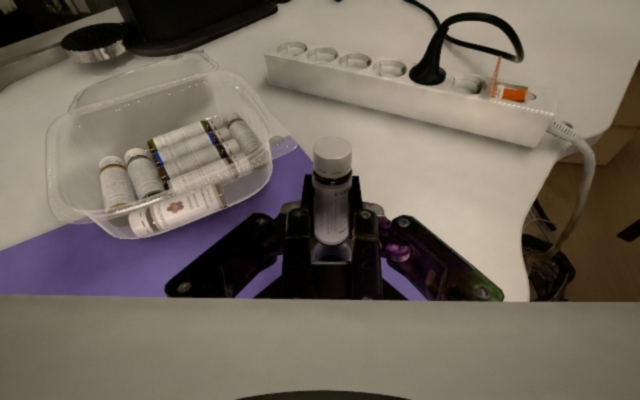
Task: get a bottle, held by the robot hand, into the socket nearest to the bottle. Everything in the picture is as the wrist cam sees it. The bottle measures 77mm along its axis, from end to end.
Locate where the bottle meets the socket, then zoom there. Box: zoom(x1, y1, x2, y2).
zoom(250, 110, 460, 320)
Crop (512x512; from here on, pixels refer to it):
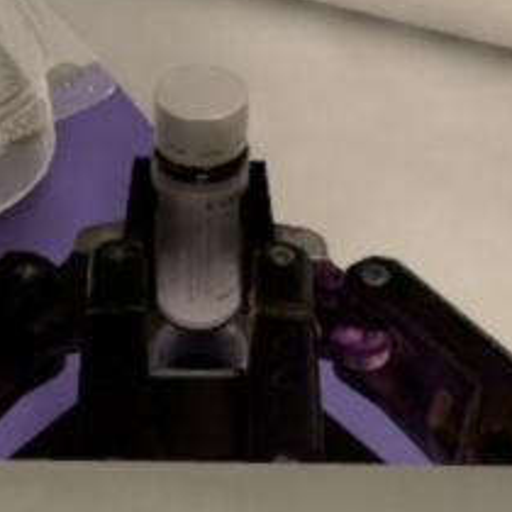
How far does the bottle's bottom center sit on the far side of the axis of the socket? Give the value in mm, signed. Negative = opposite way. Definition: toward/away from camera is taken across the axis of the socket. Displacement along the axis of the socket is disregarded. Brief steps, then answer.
Bottom at (198, 304), socket at (198, 354)
Gap along the axis ≈ 12.6 mm
Pushed straight in, it lands at (199, 326)
Its miss has a component of 27.6 px farther from the camera
Scale that way ≈ 2.91 px/mm
Offset = 27.6 / 2.91 = 9.5 mm
So: 9.5
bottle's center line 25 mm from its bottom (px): (199, 246)
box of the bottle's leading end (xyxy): [159, 274, 238, 337]
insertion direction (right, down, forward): [0.04, 0.62, 0.78]
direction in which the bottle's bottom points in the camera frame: [0.02, 0.70, 0.72]
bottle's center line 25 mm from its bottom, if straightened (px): (198, 254)
